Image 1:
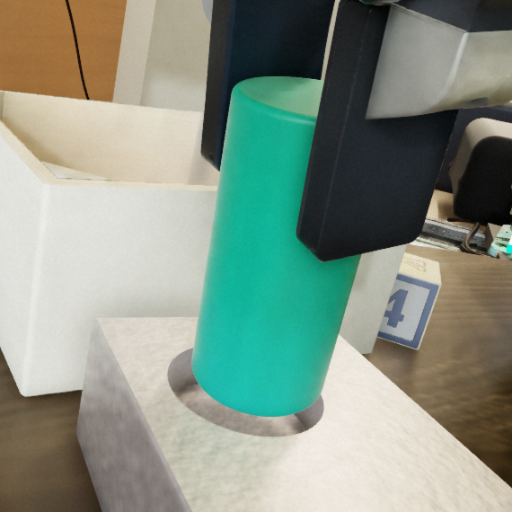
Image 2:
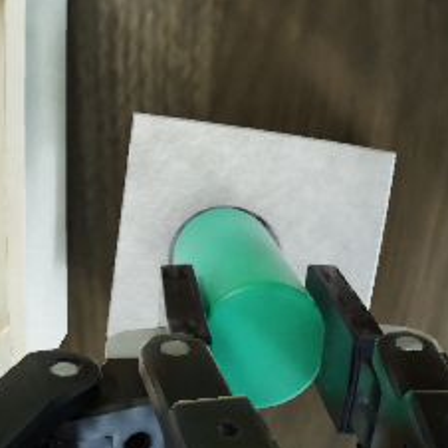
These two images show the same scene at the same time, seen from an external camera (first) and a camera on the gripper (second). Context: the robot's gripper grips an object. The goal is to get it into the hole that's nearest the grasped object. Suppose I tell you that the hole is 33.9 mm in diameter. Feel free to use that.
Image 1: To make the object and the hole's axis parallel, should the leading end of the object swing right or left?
Left
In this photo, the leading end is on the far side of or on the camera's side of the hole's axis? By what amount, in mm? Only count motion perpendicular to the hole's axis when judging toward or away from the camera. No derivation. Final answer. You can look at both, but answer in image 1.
2.4 mm to the far side
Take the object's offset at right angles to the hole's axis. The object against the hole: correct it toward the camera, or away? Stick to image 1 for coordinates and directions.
toward the camera
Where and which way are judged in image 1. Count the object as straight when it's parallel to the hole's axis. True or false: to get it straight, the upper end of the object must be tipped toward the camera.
False
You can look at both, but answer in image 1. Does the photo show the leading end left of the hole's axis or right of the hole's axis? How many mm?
1.6 mm right
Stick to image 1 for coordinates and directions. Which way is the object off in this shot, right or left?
It's off to the right.
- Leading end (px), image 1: (256, 372)
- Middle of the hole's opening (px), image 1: (245, 385)
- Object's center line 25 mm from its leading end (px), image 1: (277, 272)
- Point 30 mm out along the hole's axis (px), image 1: (278, 256)
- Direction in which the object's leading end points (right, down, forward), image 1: [-0.10, 0.87, 0.48]
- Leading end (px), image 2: (223, 257)
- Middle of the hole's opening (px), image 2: (226, 265)
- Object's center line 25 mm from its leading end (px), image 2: (235, 288)
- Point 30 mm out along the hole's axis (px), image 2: (231, 289)
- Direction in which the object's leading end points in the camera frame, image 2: [0.01, -0.36, 0.93]
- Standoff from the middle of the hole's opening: 2.4 mm
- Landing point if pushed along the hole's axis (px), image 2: (223, 255)
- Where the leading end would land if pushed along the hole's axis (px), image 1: (254, 382)
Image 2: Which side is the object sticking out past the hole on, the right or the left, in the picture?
left
